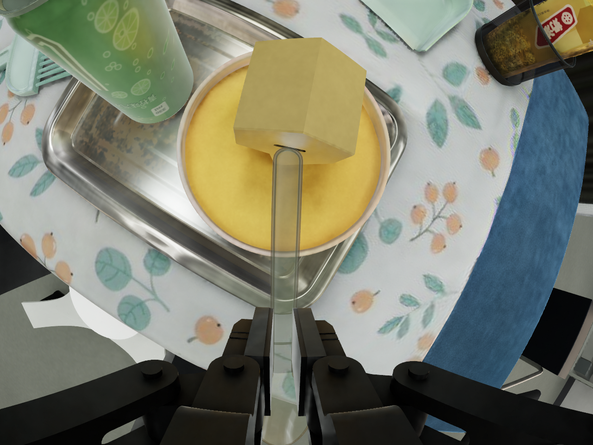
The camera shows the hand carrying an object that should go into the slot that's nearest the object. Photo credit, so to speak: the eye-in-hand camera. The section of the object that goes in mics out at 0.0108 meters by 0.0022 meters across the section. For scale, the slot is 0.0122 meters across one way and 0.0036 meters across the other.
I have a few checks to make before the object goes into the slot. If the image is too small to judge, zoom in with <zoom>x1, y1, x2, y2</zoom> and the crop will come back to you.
<zoom>220, 130, 360, 270</zoom>
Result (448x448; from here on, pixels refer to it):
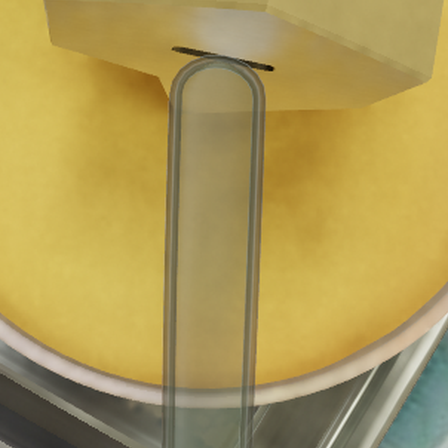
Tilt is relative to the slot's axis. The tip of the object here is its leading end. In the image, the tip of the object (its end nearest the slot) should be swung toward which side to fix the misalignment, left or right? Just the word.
right
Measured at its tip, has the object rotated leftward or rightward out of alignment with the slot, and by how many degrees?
Leftward, 8.4°
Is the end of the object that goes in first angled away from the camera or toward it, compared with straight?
away
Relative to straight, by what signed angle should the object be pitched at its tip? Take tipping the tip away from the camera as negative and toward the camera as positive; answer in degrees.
+1.6°
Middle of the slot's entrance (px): (223, 58)
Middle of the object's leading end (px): (219, 55)
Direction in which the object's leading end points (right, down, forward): [0.03, -1.00, -0.03]
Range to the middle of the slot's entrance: 10.3 cm
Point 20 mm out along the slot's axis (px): (191, 229)
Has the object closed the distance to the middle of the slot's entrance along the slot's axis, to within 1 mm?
Yes
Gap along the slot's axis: 0.3 mm
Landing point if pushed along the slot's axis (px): (219, 53)
